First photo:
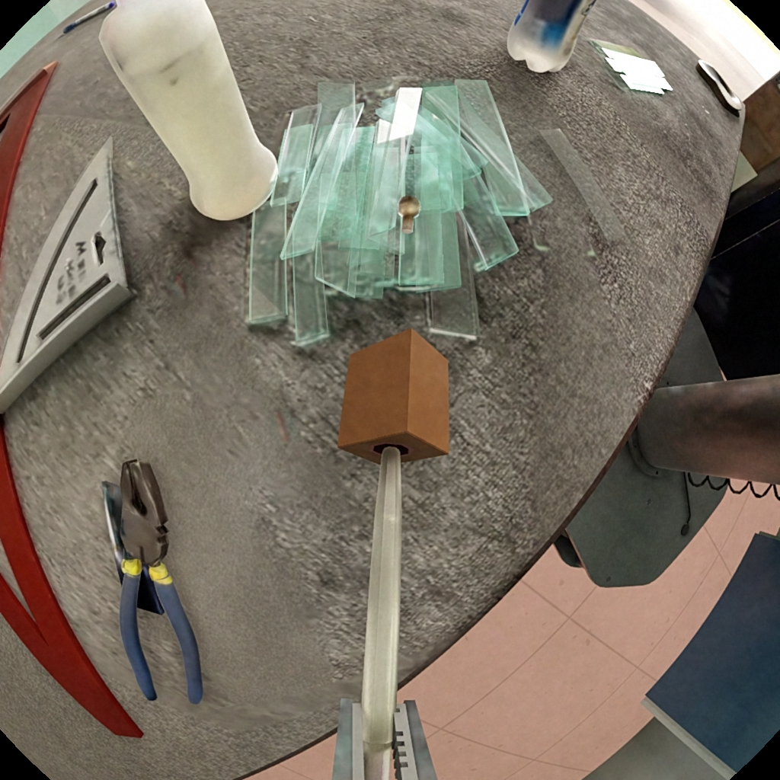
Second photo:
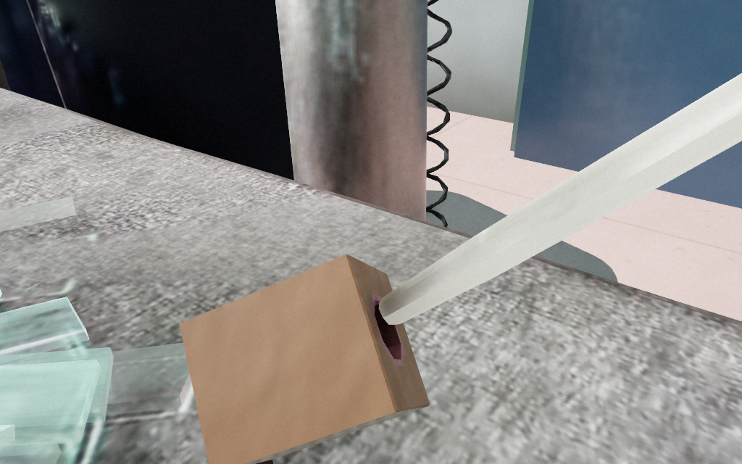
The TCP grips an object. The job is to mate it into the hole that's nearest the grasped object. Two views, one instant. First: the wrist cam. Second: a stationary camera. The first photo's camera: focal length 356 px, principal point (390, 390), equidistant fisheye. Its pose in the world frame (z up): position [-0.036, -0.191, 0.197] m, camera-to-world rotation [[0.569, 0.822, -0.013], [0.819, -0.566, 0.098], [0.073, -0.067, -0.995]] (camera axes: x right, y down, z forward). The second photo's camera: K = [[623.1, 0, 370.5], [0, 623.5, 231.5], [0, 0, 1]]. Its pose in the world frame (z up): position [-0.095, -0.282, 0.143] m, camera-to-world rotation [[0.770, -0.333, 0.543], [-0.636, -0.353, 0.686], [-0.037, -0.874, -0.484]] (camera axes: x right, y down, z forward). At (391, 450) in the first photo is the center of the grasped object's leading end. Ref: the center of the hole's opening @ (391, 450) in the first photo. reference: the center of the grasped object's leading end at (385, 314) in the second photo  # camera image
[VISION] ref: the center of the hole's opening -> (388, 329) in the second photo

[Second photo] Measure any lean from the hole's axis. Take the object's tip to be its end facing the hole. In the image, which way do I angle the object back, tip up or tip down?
Tip up
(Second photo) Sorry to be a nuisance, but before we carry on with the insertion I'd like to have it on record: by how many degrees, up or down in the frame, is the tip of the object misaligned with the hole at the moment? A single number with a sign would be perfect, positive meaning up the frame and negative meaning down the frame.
-9°
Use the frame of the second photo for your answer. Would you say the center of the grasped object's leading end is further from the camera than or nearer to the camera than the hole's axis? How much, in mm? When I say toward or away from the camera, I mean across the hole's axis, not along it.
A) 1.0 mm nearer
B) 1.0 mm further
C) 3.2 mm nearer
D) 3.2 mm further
C
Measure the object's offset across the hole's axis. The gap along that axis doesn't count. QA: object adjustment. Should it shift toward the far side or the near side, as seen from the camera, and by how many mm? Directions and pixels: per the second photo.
Far side, 3.2 mm
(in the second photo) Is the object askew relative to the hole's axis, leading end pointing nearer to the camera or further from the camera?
Further
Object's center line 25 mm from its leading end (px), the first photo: (388, 509)
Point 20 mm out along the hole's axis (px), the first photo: (388, 497)
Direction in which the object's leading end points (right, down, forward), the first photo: [0.04, -0.78, 0.62]
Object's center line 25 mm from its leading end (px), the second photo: (476, 261)
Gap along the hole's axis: 1.7 mm
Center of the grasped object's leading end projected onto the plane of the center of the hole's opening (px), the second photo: (379, 316)
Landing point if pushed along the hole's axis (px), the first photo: (391, 446)
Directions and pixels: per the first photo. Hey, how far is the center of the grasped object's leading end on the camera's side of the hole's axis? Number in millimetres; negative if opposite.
4.9
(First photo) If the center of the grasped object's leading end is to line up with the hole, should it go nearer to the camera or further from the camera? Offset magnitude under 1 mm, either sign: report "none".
Further
